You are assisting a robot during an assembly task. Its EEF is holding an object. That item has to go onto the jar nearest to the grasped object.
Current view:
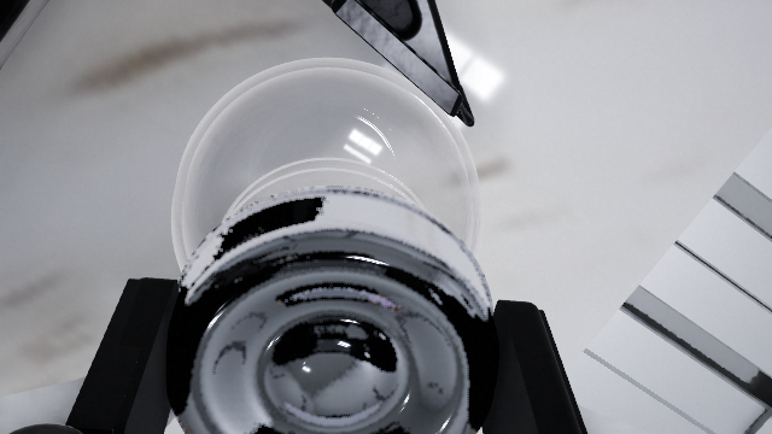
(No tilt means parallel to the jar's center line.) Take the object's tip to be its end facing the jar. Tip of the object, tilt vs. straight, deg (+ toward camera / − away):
7.2°
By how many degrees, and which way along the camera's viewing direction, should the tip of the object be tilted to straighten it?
7.2° away from the camera
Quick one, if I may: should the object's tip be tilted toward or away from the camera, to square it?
Away
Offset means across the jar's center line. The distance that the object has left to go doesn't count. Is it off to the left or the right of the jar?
right
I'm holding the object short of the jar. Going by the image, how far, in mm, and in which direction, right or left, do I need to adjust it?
1.0 mm, left
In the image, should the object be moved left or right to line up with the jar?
Left
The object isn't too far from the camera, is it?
No, it isn't.
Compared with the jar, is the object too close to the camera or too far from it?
Too close
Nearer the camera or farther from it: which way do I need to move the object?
Farther from it.
